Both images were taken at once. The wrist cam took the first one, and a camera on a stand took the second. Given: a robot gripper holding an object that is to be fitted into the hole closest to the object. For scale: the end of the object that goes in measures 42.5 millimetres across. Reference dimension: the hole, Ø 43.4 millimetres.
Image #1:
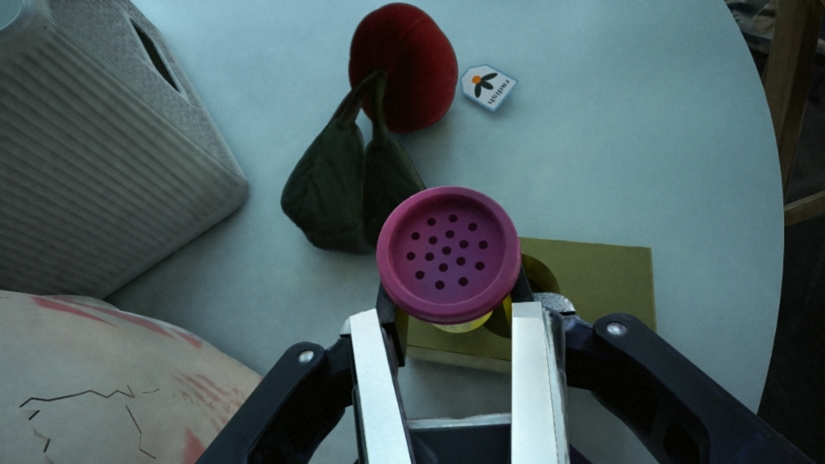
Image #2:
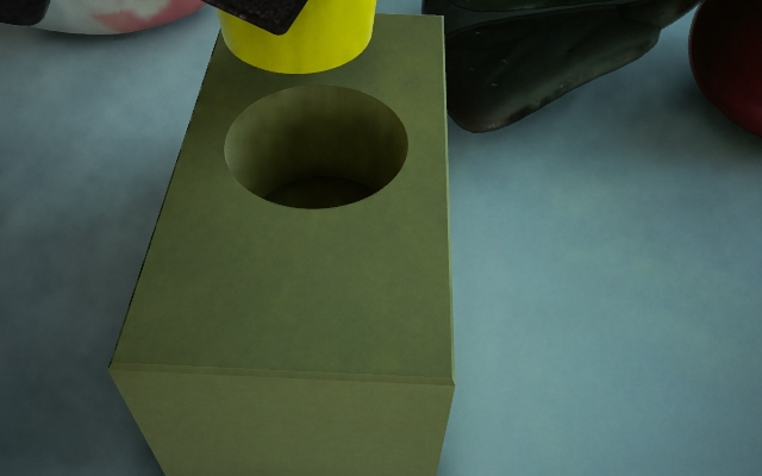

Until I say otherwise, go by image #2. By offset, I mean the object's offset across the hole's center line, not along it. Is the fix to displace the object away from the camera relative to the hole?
No
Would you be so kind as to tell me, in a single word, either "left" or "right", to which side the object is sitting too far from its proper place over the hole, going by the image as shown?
left
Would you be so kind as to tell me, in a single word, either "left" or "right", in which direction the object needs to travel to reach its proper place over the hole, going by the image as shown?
right
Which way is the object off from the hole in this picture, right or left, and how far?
Left, 3 mm
